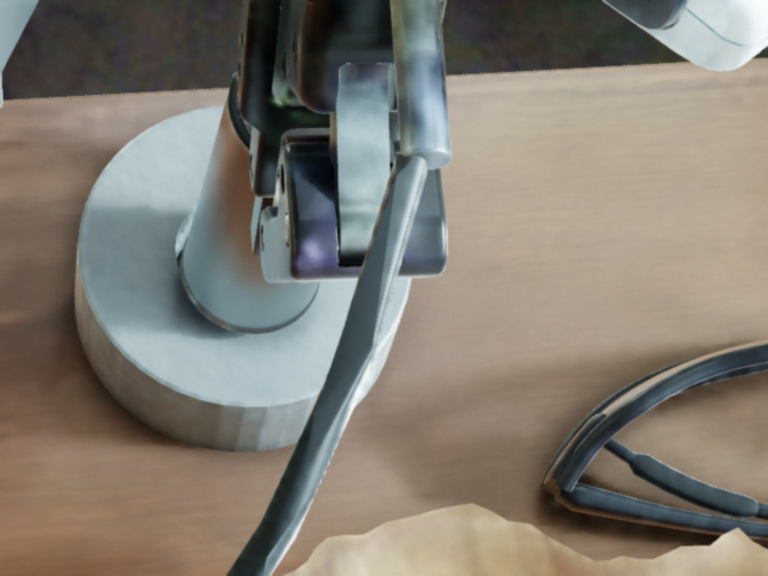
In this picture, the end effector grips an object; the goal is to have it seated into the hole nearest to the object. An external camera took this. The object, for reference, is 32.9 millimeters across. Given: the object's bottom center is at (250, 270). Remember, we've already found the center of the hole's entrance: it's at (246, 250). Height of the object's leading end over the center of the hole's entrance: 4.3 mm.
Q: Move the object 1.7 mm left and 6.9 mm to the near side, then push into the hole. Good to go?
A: No. That move goes the wrong way. Tilt the object's tail end 3 degrees left, pivoting on its bottom. Shift the object 1.7 mm left and 6.9 mm to the far side. Then push it straight in.

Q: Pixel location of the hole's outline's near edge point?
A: (233, 313)

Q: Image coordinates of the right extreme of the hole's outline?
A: (316, 264)

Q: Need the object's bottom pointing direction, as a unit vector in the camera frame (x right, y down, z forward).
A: [-0.19, 0.42, 0.89]

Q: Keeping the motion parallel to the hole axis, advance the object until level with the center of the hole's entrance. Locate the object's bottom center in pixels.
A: (248, 278)

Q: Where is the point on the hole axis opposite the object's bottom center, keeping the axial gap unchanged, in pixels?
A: (248, 242)

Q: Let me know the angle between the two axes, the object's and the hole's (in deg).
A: 3 degrees
